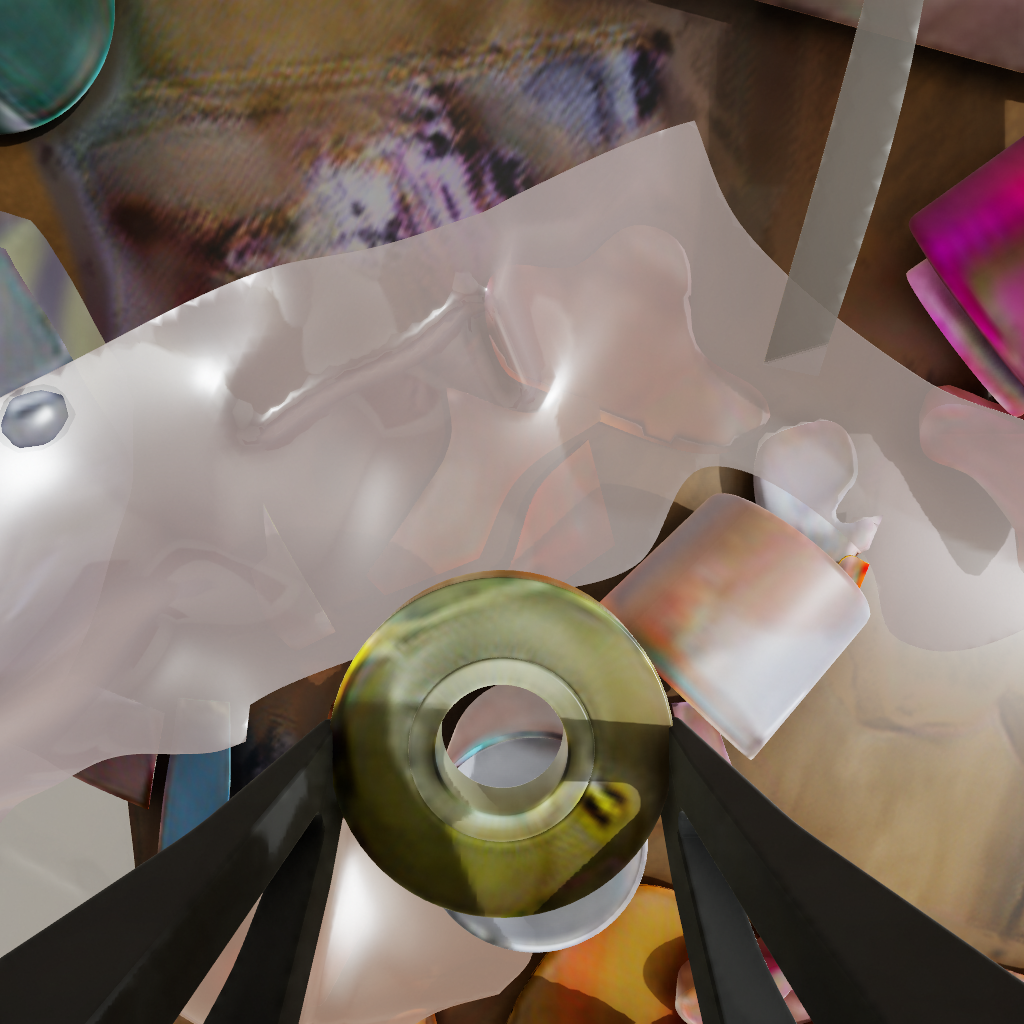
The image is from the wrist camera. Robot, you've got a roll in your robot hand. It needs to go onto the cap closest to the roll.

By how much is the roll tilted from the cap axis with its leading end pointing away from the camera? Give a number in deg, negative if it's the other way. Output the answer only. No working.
0

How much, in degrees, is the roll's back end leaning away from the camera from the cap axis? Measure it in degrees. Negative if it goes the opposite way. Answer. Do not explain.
0

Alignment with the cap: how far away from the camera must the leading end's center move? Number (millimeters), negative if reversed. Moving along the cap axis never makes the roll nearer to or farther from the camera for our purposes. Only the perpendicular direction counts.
24.3

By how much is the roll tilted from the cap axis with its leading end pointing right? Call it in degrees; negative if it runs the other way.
0

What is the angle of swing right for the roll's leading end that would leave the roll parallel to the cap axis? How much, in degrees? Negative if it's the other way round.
0

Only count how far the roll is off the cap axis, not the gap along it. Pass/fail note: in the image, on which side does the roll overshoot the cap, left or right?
Left

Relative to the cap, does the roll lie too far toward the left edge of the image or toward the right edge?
It lies too far toward the left edge.

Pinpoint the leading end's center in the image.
(502, 727)

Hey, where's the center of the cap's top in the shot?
(534, 843)

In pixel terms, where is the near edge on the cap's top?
(533, 730)

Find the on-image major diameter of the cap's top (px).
230

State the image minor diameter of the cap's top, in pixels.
219

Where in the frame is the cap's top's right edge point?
(650, 843)

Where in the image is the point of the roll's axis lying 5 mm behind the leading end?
(502, 738)

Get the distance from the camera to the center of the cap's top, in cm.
12.9 cm

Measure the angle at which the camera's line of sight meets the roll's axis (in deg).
22

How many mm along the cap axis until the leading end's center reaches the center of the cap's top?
3.8 mm

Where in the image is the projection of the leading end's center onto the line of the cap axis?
(534, 856)

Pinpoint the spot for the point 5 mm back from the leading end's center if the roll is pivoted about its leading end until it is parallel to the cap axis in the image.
(501, 739)
